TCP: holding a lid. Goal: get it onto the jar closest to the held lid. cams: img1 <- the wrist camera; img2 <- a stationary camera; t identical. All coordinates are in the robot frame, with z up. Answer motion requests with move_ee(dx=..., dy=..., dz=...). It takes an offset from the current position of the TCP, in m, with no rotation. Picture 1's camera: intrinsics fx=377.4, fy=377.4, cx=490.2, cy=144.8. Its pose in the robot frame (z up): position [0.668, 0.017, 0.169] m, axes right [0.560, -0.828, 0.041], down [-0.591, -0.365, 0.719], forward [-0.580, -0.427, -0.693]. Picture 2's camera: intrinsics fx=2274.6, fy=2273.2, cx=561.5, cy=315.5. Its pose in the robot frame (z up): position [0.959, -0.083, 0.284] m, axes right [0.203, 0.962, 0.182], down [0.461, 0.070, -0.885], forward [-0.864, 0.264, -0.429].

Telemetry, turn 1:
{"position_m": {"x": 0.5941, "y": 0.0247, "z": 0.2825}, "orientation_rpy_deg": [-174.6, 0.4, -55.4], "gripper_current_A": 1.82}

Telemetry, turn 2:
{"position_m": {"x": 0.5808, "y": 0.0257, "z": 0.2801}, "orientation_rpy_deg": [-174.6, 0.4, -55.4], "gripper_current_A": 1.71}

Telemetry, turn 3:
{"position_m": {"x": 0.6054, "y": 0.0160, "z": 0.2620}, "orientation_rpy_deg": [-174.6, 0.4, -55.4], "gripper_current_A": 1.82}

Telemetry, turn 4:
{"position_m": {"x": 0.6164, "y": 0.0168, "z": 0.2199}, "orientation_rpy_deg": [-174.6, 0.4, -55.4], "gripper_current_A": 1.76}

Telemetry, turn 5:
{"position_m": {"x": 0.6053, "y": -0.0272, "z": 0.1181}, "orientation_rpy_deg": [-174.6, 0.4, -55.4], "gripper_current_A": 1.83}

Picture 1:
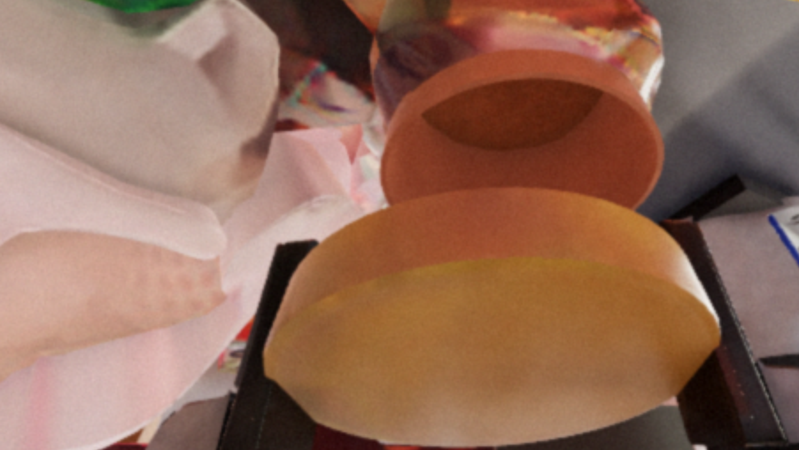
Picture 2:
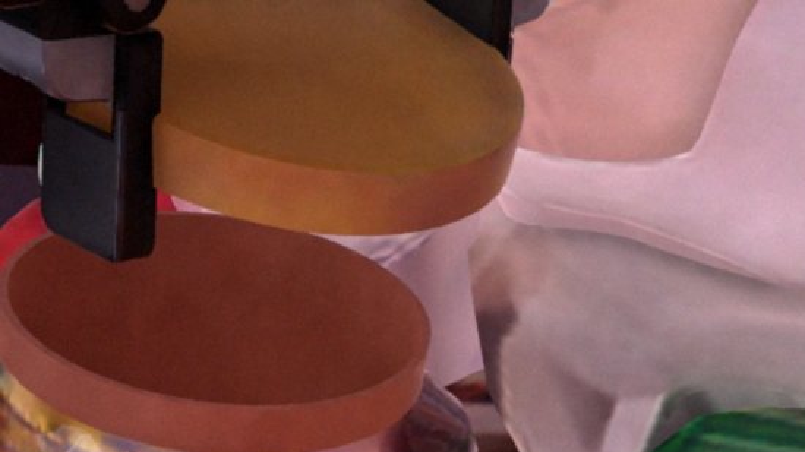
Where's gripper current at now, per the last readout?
1.83 A

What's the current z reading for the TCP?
0.1181 m
